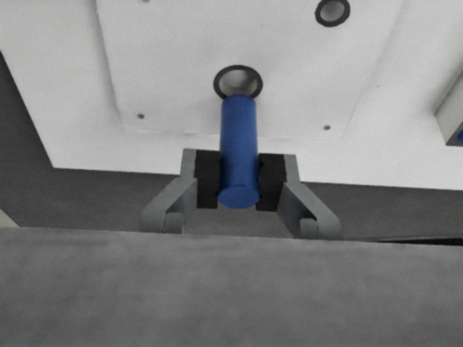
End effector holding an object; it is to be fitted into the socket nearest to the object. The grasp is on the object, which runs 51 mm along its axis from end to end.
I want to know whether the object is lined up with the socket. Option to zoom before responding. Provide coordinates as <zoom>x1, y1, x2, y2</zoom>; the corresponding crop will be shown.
<zoom>100, 30, 300, 230</zoom>
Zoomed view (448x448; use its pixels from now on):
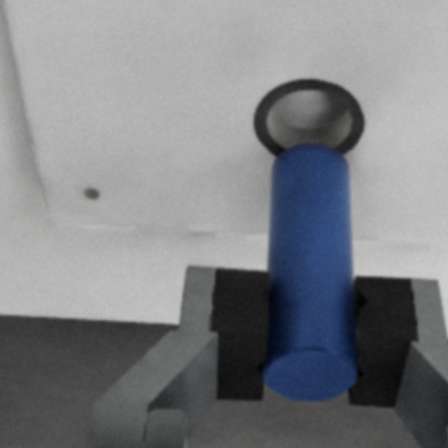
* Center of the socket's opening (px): (309, 124)
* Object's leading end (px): (310, 171)
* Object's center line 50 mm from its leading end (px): (310, 374)
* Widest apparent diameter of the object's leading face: 79 px
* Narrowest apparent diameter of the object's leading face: 59 px
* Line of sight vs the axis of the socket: 41 deg
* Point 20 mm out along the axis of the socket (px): (308, 197)
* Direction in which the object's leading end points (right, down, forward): [0.01, -0.79, 0.62]
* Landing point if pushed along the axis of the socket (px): (310, 161)
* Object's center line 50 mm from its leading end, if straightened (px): (308, 378)
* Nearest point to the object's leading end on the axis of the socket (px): (309, 134)
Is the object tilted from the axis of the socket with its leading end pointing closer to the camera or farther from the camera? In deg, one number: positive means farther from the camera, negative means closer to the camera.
1
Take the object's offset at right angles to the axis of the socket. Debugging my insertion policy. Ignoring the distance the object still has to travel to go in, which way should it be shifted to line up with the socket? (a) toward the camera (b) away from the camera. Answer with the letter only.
a
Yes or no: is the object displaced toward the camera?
No
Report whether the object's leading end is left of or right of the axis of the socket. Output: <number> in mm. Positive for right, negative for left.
0.3
